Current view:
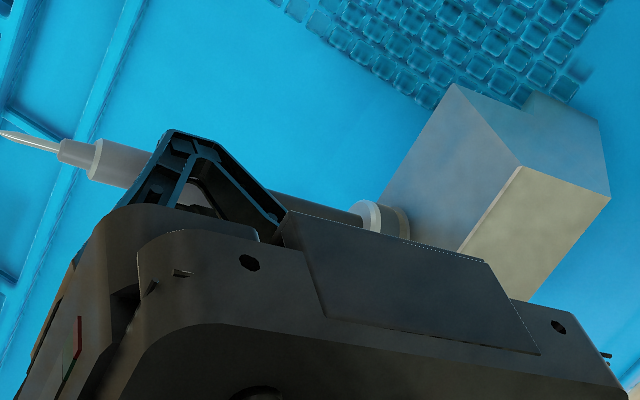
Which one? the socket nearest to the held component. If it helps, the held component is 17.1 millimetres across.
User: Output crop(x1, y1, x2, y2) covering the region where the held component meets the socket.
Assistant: crop(310, 190, 440, 320)
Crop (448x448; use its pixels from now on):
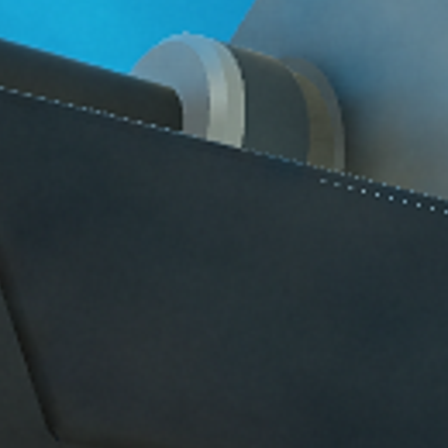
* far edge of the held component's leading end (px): (195,151)
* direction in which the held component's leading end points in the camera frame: [0.86, 0.25, 0.45]
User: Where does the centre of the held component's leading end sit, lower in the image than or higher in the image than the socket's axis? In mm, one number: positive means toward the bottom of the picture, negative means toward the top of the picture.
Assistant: -1
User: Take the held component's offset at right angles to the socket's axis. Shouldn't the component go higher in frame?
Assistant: No
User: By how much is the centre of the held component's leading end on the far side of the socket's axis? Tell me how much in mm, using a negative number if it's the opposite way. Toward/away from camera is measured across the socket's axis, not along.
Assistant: 0
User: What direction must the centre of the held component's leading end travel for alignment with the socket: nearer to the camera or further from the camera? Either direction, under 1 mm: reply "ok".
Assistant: ok
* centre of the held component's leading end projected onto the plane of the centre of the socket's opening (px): (265,170)
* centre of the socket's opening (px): (261,187)
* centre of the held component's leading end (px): (250,166)
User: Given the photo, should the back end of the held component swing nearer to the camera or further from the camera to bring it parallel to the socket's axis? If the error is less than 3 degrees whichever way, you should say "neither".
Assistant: neither
